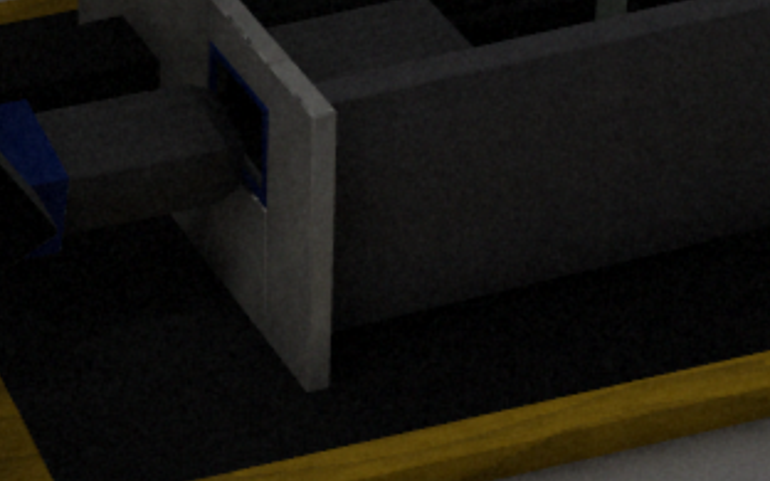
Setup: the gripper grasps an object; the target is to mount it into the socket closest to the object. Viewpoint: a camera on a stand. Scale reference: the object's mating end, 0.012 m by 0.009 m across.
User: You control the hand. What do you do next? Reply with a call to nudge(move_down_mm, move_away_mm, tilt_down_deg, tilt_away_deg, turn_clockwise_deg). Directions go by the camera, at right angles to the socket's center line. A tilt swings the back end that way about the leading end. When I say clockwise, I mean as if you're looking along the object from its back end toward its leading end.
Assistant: nudge(-1.4, -1.1, 1, 1, -12)
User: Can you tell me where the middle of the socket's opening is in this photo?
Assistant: (236, 124)
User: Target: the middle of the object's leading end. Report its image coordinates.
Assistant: (227, 138)
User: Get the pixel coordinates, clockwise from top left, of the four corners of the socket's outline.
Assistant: (214, 58), (261, 114), (259, 190), (213, 133)
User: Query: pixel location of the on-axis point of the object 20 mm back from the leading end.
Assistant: (68, 170)
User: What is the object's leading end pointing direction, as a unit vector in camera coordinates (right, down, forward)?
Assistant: [0.93, -0.18, 0.31]
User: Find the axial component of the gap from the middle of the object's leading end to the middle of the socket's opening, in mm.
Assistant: 1.2 mm
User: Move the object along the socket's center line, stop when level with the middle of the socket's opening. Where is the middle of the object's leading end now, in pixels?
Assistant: (236, 136)
